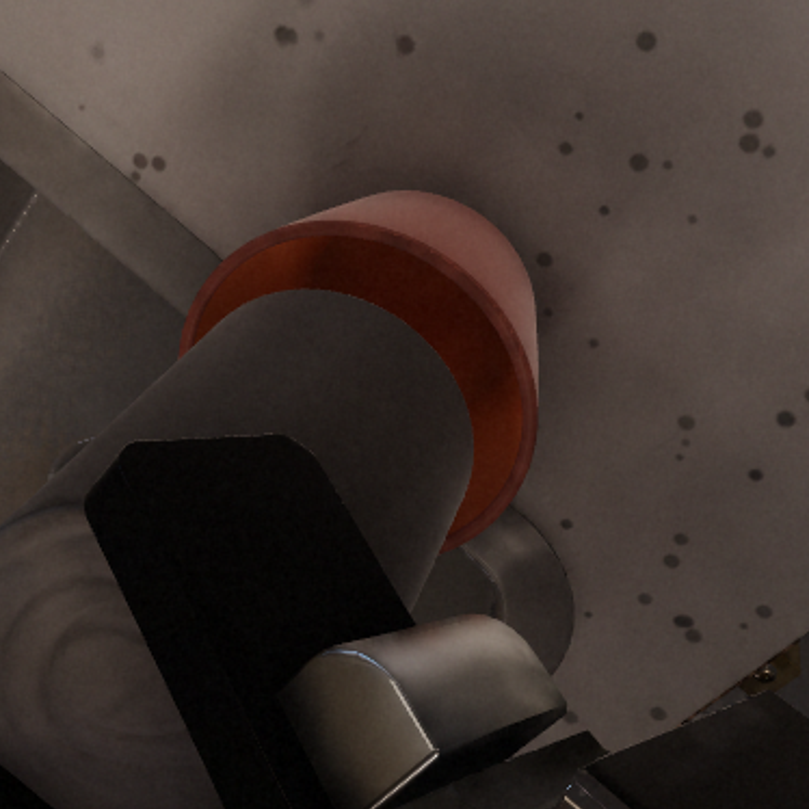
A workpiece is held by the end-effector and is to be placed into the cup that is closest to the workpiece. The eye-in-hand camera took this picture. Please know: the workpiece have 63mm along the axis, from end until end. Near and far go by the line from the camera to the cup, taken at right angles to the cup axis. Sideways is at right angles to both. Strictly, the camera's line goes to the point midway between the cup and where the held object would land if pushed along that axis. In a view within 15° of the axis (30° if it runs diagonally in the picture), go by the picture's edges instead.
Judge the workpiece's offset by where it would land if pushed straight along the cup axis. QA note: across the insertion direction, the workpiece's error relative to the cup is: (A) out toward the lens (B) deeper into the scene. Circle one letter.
A
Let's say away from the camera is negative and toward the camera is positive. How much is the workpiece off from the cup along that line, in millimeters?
+3.2 mm
